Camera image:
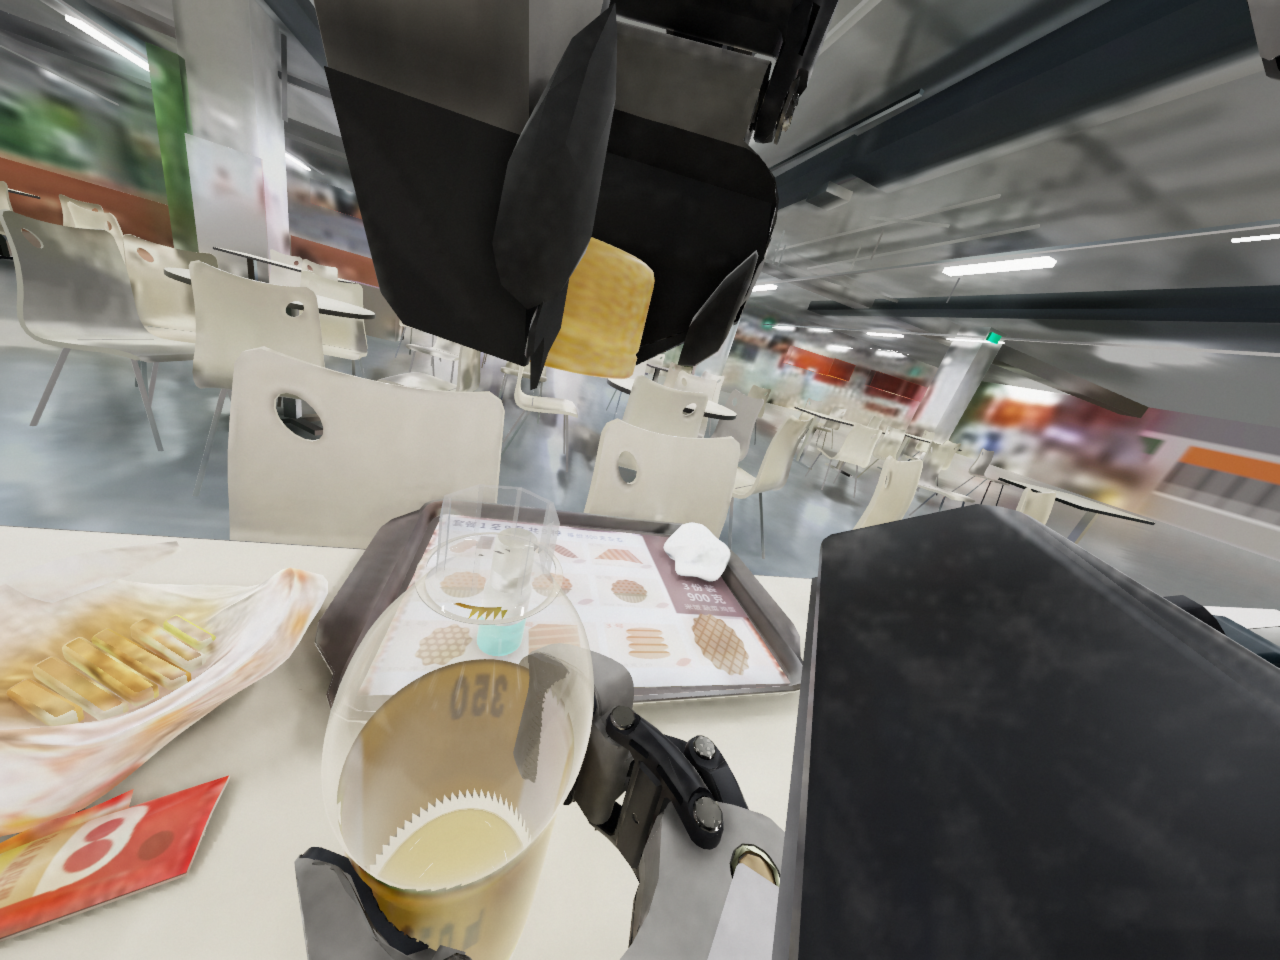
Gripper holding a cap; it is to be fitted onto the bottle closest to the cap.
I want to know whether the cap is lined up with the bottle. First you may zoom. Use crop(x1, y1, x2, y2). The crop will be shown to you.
crop(360, 260, 760, 660)
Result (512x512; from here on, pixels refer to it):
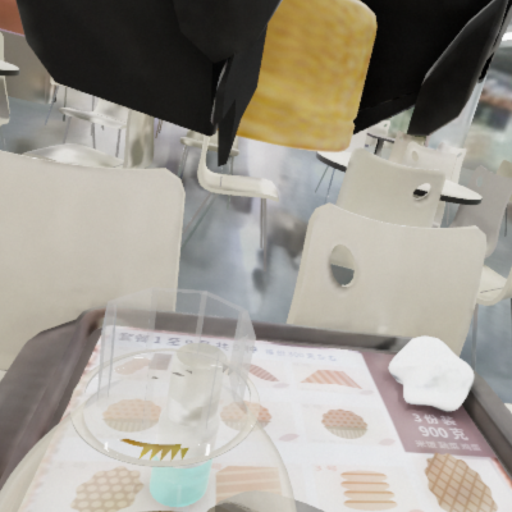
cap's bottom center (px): [245, 120]
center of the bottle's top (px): [183, 319]
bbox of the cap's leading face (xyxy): [127, 90, 348, 153]
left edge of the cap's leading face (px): [129, 91]
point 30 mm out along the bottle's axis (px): [211, 130]
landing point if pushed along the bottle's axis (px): [209, 327]
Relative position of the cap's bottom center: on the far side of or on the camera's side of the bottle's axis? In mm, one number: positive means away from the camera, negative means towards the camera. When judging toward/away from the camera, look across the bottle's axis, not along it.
-1.6
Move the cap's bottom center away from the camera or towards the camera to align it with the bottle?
away
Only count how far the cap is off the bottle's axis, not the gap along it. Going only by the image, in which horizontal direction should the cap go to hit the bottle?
Leftward
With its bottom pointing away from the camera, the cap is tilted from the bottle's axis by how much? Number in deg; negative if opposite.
1
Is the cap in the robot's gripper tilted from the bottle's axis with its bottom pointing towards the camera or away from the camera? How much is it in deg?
away, 1 deg
